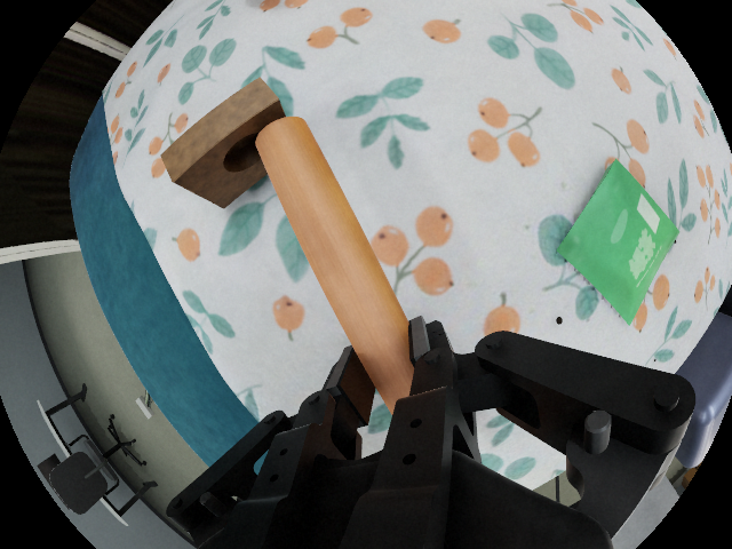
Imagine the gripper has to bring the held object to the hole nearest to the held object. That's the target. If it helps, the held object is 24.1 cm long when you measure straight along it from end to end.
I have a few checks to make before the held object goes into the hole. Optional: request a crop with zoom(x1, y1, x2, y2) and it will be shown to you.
zoom(160, 0, 460, 300)
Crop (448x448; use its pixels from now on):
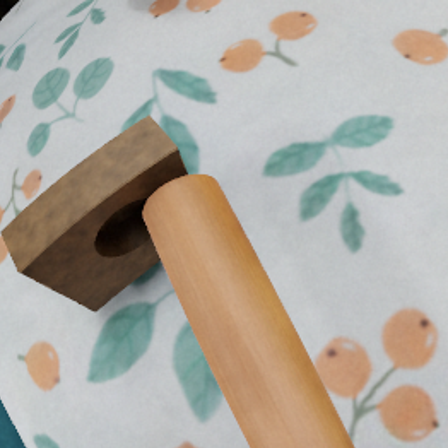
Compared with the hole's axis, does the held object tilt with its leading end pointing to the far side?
No
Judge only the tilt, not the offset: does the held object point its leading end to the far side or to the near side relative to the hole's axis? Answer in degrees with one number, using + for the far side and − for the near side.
-2
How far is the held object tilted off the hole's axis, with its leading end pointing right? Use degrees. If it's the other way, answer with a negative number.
10
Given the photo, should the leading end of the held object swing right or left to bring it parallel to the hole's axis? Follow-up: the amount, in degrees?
10 degrees left
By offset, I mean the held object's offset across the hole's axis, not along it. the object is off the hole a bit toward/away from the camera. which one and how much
toward, 3.9 mm
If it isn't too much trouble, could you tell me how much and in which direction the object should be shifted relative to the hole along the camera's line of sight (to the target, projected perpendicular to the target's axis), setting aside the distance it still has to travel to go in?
3.9 mm away from the camera
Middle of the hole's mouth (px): x=130, y=228
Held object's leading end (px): x=180, y=198
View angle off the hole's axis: 56 degrees
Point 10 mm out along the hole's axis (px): x=144, y=248
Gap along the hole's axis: 4.8 mm
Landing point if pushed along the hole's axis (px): x=173, y=189
